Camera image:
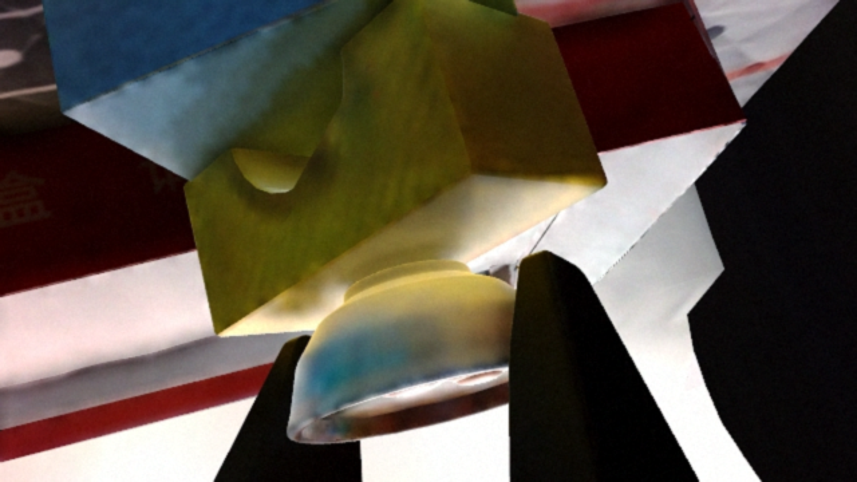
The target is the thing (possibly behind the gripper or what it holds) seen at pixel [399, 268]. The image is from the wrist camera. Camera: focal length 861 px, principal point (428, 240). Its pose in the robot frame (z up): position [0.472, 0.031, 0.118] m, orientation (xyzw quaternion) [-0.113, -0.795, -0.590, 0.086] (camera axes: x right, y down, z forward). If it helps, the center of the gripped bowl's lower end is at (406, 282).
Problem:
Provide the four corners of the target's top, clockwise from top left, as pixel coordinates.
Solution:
(211, 339), (474, 170), (614, 186), (352, 329)
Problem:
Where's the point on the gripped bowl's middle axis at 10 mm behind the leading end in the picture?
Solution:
(421, 346)
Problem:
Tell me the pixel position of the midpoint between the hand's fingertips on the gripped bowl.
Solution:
(428, 299)
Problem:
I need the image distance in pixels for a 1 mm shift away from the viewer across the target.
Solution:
1.8
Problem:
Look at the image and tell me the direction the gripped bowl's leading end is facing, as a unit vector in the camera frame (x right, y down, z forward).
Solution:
[-0.23, -0.92, 0.33]
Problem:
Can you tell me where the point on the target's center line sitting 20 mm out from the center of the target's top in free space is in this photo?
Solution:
(436, 399)
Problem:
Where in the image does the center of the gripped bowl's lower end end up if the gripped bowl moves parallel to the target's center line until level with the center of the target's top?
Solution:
(403, 270)
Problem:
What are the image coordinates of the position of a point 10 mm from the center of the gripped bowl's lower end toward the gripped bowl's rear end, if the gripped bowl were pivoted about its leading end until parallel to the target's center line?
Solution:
(424, 346)
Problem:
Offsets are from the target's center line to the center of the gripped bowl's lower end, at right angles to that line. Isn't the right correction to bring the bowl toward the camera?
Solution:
Yes
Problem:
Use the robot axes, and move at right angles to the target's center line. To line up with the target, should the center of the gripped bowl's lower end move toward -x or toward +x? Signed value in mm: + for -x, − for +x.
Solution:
-0.3
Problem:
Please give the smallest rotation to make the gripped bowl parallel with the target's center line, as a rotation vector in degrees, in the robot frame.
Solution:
[-2, -2, 0]
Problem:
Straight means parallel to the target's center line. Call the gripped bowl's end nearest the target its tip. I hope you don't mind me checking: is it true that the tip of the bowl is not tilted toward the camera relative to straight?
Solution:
Yes
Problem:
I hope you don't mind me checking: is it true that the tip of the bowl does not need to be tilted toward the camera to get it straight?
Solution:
No
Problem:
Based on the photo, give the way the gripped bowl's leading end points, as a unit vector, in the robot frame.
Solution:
[-0.04, 0.04, -1.00]
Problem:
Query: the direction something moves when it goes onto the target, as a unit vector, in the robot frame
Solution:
[0.00, 0.00, -1.00]
